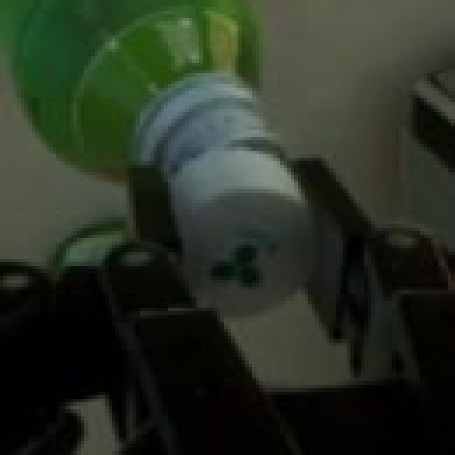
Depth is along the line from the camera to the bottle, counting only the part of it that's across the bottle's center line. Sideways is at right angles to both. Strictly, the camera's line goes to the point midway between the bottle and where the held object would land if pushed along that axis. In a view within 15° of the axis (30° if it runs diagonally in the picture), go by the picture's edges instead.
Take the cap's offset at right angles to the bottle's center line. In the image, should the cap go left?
No
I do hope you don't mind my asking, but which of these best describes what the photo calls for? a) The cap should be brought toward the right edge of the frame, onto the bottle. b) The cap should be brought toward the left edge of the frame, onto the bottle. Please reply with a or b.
a
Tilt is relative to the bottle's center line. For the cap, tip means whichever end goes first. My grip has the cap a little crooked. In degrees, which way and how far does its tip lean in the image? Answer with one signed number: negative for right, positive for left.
-9°
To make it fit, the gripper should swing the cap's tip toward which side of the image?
Left
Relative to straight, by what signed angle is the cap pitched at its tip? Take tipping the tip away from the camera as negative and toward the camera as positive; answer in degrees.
-16°
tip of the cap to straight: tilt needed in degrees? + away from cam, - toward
-16°
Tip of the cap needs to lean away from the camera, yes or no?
No
